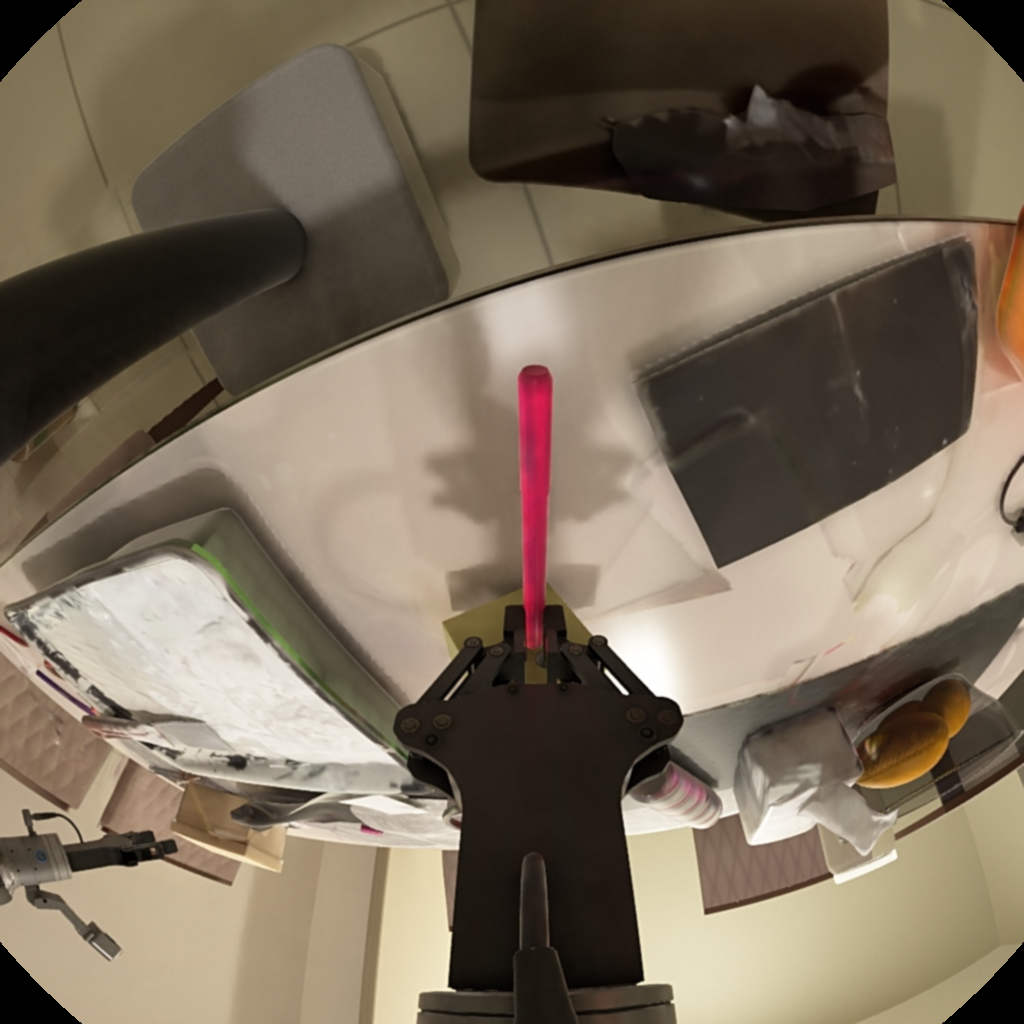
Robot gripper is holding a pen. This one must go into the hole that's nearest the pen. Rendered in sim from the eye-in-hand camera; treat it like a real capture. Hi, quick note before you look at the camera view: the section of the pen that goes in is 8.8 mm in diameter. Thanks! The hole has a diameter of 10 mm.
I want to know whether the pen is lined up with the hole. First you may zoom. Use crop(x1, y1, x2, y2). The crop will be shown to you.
crop(480, 590, 580, 690)
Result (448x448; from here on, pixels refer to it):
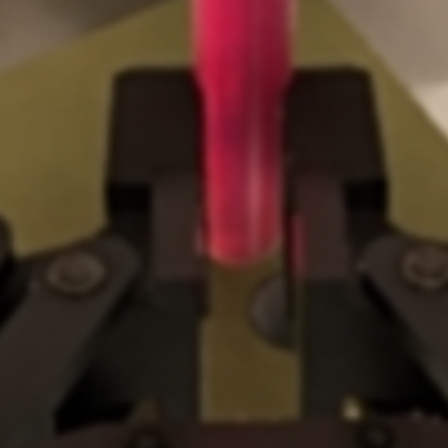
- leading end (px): (241, 238)
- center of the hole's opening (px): (300, 309)
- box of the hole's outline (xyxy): [252, 271, 347, 349]
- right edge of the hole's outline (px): (347, 311)
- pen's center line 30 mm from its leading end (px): (243, 67)
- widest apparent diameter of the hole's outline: 95 px
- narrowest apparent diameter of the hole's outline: 77 px
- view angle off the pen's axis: 32°
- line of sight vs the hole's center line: 34°
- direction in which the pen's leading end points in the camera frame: [0.03, 0.74, 0.67]
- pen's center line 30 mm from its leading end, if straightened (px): (243, 50)
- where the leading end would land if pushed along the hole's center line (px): (240, 283)
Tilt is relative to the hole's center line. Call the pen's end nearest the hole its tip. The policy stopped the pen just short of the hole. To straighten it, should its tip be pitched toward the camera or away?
Its tip should be pitched toward the camera.
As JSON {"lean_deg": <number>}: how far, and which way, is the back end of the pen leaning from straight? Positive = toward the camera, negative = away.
{"lean_deg": 4}
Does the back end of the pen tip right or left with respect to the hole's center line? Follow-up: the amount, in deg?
0°
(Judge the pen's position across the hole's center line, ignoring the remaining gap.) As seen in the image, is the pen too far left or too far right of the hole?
Too far left
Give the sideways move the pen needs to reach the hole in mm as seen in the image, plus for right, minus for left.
+6.4 mm
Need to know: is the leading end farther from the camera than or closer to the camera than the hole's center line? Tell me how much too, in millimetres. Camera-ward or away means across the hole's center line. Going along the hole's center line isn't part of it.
farther, 3.2 mm
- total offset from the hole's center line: 7.2 mm
